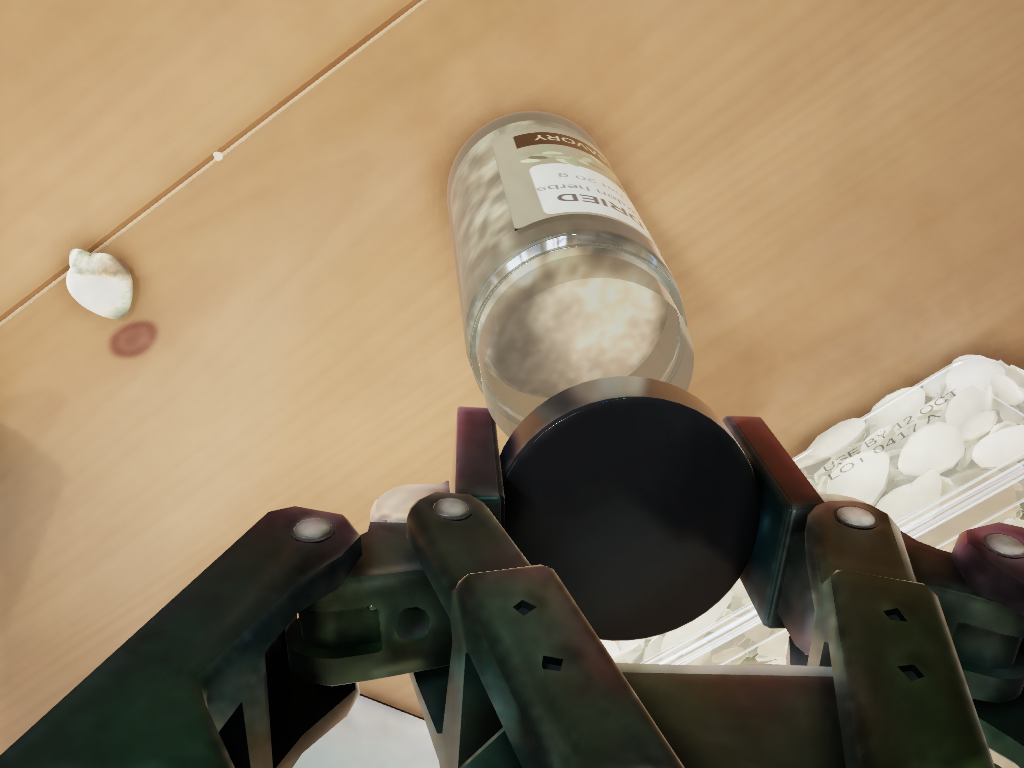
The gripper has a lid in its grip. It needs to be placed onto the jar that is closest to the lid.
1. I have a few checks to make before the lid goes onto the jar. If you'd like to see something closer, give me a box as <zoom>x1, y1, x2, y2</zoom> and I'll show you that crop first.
<zoom>290, 138, 920, 768</zoom>
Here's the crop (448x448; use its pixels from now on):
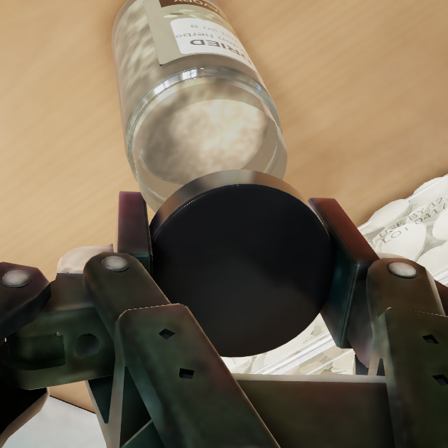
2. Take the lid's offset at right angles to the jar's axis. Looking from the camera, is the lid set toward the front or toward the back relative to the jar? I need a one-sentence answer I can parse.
It is set toward the back.
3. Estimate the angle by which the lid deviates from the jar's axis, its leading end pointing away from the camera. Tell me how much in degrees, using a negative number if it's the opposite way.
14.7
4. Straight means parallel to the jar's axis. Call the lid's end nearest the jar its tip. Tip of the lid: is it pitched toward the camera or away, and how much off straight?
Away, 14.7°
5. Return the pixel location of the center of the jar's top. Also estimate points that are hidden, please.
(212, 168)
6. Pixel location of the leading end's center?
(233, 255)
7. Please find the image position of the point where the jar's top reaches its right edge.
(286, 144)
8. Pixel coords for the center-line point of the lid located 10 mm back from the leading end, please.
(240, 274)
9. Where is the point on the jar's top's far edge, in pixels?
(231, 225)
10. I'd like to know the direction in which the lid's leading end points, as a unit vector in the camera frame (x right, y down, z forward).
[-0.05, -0.31, 0.95]
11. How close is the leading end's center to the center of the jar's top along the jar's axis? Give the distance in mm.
8.8 mm
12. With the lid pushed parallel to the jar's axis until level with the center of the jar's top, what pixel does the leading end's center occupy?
(225, 232)
